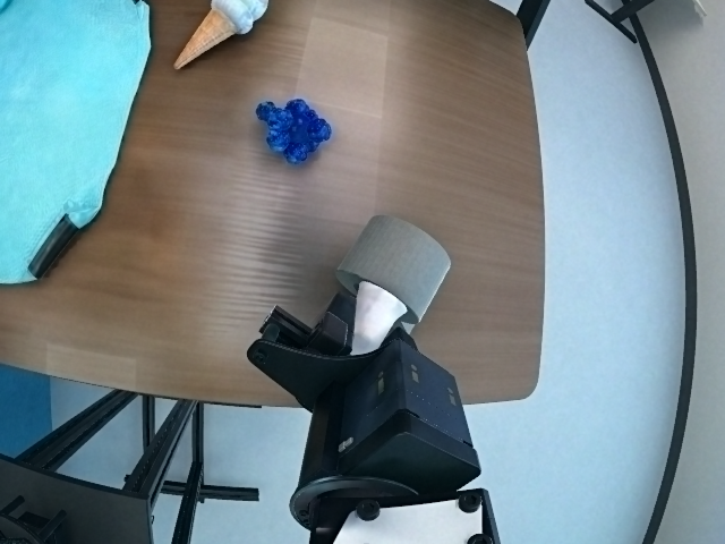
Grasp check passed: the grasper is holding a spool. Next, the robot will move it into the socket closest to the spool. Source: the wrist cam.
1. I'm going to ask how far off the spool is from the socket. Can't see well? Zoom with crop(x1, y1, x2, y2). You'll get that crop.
crop(320, 220, 470, 370)
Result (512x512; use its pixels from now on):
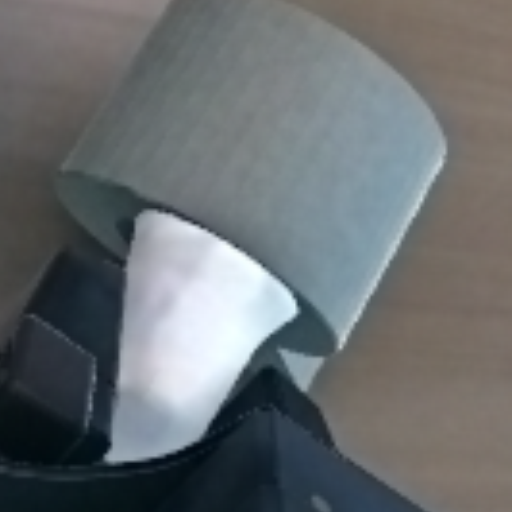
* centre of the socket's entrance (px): (193, 270)
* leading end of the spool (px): (218, 261)
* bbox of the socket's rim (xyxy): [115, 218, 272, 320]
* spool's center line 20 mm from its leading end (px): (152, 369)
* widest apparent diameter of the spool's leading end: 185 px
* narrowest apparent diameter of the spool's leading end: 40 px
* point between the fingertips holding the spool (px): (148, 385)
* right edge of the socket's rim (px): (271, 318)
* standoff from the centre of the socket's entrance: 1.5 mm
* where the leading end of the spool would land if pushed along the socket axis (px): (223, 254)
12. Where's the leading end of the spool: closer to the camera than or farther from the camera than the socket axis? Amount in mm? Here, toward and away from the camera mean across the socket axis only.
Can't tell exactly from this view: somewhere between 33.0 mm closer and 19.0 mm closer. A closer look or another angle would help.
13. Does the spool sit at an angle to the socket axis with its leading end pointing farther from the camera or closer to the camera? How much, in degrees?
1 degree closer
